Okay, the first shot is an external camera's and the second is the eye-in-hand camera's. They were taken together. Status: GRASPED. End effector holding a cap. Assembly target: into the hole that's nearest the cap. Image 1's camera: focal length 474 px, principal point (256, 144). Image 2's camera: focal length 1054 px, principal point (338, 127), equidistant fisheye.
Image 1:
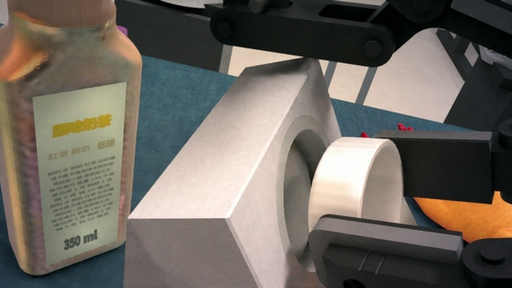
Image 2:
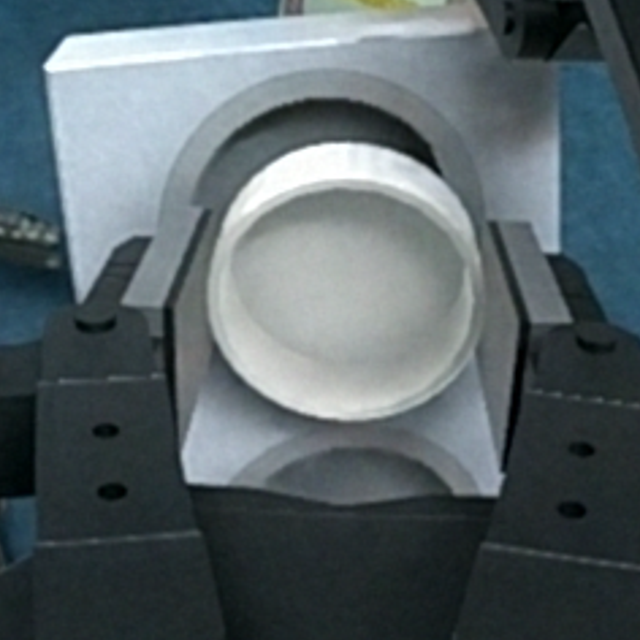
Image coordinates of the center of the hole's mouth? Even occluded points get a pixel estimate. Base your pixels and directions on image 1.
(313, 199)
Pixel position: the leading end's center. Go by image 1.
(335, 199)
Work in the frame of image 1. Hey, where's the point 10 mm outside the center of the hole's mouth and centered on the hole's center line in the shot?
(343, 198)
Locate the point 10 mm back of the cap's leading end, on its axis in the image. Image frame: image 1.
(365, 204)
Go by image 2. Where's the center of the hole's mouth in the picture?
(324, 231)
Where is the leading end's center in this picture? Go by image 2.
(348, 259)
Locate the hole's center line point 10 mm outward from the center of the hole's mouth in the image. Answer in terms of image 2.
(332, 253)
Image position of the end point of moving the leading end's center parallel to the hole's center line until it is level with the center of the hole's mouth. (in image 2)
(343, 247)
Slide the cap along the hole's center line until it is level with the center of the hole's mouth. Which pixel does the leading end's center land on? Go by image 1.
(318, 200)
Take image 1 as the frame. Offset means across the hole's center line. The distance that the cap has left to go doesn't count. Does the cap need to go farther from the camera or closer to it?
Closer to the camera, by 4 mm.
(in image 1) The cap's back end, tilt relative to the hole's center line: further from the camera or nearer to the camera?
nearer
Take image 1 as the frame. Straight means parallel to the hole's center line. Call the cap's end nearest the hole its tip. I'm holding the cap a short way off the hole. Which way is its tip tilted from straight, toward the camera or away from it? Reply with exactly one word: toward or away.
away
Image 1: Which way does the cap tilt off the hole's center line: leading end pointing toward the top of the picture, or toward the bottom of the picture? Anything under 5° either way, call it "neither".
up
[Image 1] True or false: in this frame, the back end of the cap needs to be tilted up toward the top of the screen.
True
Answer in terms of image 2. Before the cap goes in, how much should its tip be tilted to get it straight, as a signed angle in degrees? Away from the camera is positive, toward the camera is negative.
+2°
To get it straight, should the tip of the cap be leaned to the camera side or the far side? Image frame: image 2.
Lean it 2° to the far side.
